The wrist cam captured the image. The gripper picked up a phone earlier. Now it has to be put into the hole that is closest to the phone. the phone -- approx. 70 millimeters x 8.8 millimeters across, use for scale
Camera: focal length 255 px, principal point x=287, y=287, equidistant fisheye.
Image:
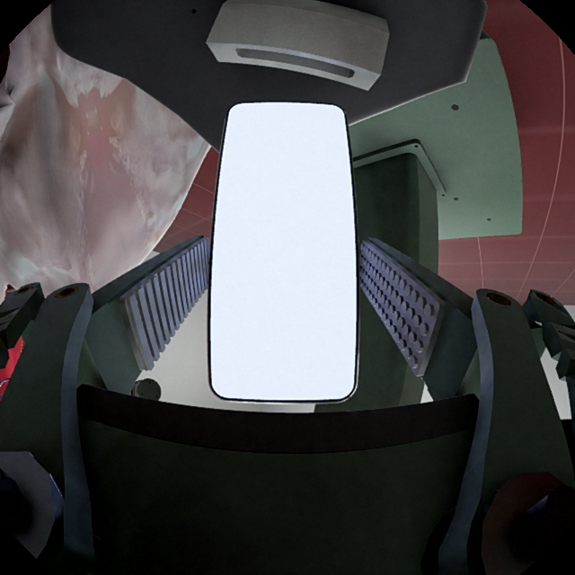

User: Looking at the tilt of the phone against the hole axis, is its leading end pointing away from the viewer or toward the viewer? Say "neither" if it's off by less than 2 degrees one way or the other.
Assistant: away
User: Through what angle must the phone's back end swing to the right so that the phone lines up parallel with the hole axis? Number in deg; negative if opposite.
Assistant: -9
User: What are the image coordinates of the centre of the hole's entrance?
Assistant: x=294, y=60
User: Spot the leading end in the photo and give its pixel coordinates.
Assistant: x=286, y=104
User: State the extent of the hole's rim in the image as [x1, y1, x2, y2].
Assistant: [234, 47, 356, 79]
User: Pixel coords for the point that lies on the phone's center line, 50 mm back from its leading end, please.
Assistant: x=285, y=172
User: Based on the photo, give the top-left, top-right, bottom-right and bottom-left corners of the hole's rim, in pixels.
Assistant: x=234, y=47, x=356, y=70, x=351, y=79, x=238, y=57
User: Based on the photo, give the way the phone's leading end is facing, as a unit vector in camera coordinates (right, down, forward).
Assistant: [0.01, -1.00, 0.07]
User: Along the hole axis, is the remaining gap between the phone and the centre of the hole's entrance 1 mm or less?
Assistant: no
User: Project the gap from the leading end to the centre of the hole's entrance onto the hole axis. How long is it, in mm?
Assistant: 33.0 mm
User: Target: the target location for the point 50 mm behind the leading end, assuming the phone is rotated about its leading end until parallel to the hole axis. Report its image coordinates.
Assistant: x=266, y=180
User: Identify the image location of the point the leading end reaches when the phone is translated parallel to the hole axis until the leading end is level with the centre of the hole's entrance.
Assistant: x=299, y=61
